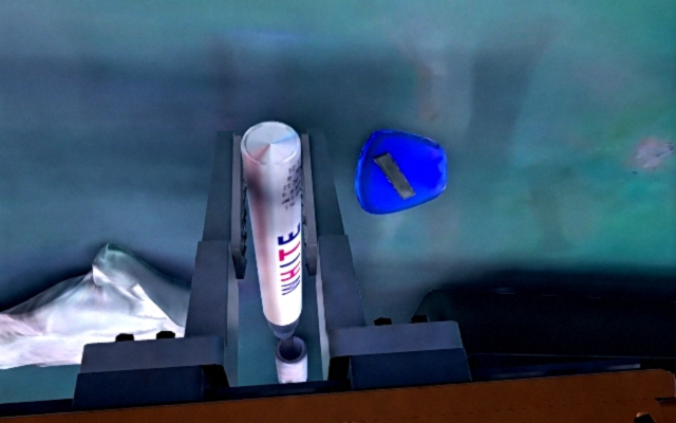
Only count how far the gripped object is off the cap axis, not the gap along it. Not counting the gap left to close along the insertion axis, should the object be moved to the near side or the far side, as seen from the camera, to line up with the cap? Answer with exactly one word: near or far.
near
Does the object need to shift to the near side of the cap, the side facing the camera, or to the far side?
near
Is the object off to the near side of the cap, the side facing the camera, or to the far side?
far
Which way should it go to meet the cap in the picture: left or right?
Right
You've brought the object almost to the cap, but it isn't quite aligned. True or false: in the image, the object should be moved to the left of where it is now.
False
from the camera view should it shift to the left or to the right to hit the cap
to the right
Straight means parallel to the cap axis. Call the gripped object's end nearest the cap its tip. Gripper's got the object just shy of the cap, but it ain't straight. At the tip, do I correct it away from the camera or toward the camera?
Toward
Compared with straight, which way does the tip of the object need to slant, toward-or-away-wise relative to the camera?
Toward the camera
